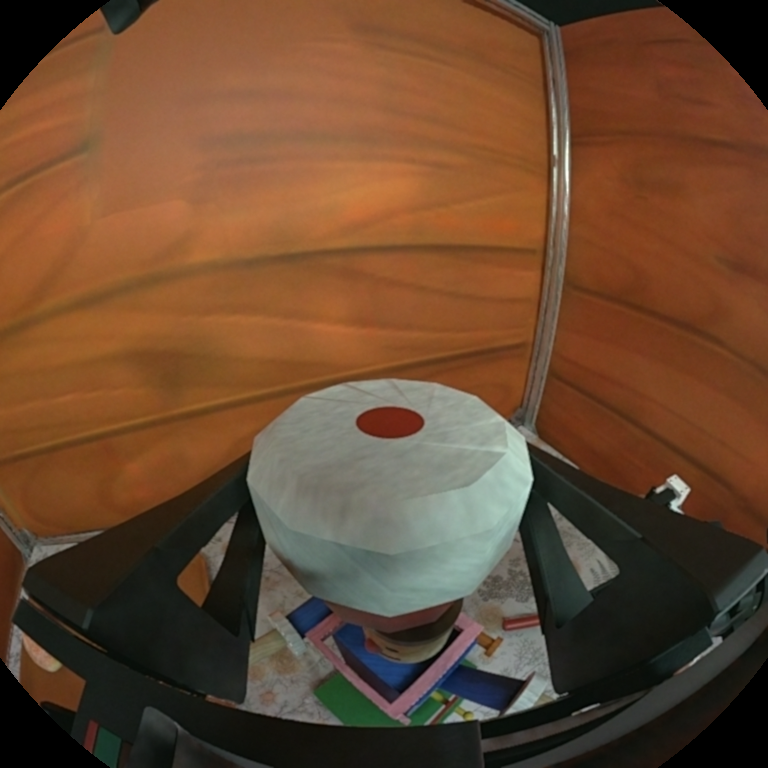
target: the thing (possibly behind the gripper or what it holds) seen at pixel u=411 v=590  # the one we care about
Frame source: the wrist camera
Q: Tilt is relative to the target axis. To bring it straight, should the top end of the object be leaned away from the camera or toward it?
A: Lean it 6 degrees toward the camera.

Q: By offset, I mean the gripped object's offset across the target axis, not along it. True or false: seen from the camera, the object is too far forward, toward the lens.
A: True

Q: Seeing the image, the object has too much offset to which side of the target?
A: The left

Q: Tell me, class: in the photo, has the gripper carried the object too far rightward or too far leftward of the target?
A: It has carried it too far leftward.
